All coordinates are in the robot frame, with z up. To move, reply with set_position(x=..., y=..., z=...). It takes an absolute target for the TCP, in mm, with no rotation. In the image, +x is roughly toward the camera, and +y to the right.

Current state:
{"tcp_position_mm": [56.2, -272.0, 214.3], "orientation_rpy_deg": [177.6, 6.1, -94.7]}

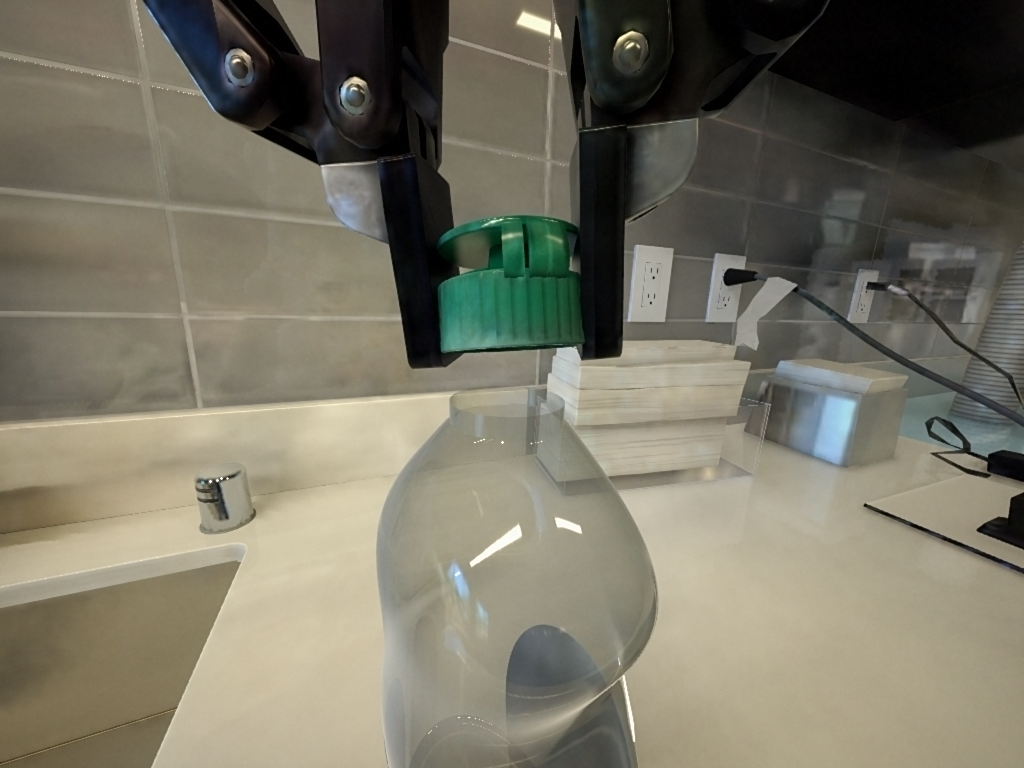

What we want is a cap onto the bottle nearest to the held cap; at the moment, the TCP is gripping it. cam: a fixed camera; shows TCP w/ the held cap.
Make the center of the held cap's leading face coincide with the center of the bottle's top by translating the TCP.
set_position(x=57.8, y=-273.4, z=200.0)
